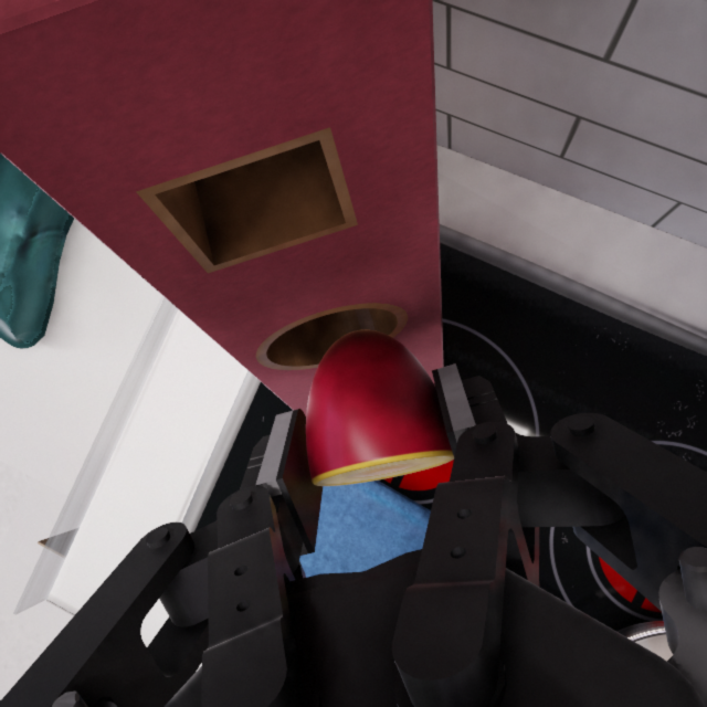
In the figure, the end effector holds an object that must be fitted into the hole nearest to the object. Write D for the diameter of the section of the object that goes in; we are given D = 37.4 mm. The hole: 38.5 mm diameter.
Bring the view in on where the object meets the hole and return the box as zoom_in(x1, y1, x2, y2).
zoom_in(200, 190, 530, 520)
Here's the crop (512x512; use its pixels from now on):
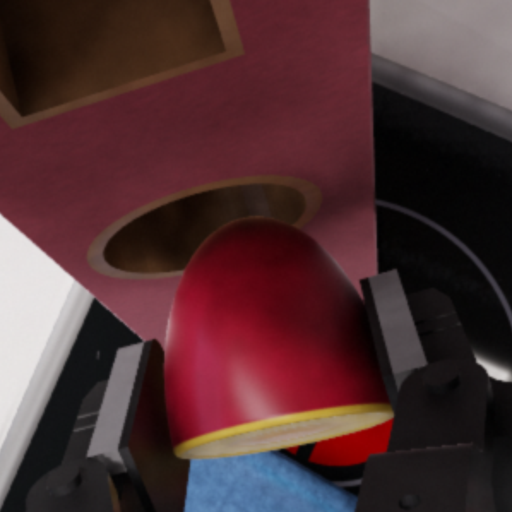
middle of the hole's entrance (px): (206, 231)
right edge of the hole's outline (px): (306, 202)
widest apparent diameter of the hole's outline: 210 px
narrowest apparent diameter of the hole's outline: 71 px
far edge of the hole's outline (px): (216, 262)
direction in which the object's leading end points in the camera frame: [-0.18, -0.94, 0.29]
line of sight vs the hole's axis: 70.2 degrees
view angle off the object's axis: 71.7 degrees
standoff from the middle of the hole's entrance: 0.6 mm
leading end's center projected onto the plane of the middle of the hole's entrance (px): (243, 217)
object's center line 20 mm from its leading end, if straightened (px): (275, 322)

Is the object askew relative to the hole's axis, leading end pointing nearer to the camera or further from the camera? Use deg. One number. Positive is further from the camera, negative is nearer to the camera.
-1.5

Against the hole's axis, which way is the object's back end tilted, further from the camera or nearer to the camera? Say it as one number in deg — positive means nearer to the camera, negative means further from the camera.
-1.5

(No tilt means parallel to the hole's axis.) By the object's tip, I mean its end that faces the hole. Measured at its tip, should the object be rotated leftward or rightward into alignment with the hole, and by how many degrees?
Leftward, 5.4°

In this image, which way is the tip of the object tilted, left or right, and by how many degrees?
Right, 5.4 degrees

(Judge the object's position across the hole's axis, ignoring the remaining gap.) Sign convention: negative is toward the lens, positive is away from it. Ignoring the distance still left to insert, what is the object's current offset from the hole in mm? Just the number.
-1.6
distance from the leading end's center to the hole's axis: 7.6 mm
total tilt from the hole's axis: 5.6 degrees
